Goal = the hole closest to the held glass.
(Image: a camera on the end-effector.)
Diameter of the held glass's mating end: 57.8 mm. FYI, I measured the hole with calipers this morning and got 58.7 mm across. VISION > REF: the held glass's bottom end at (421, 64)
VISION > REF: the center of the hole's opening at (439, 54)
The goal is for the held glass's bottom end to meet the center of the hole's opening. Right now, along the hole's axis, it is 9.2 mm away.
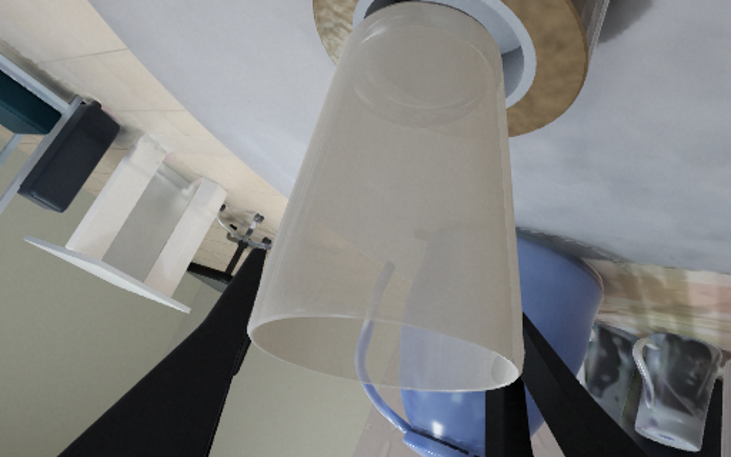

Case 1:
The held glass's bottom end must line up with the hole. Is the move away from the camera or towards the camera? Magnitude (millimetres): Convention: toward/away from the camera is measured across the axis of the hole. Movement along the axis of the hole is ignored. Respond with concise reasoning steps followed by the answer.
Leading end at (421, 64), hole at (439, 54)
Gap along the axis ≈ 9.2 mm
Pushed straight in, it lands at (430, 44)
Its miss has a component of 5.7 px towards the camera
Scale that way ≈ 1.98 px/mm
Offset = 5.7 / 1.98 = 2.9 mm
Answer: 2.9 mm away
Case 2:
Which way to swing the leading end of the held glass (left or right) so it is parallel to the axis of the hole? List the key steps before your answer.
Leading end at (421, 64)
50 mm back along its center line: (404, 188)
If it were straight, that would be at (365, 187)
The difference has a component of 35.1 px right
At about 3.32 px/mm, that's 35.1 / 3.32 = 10.6 mm
Its rear end leans asin(10.6 / 50) = 12° that way, so its leading end points left
Answer: right
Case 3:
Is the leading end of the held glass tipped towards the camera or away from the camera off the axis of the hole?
away
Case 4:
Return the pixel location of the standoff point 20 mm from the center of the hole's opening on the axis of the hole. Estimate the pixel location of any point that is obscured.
(420, 99)
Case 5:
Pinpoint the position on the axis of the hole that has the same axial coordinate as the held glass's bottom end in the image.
(431, 74)
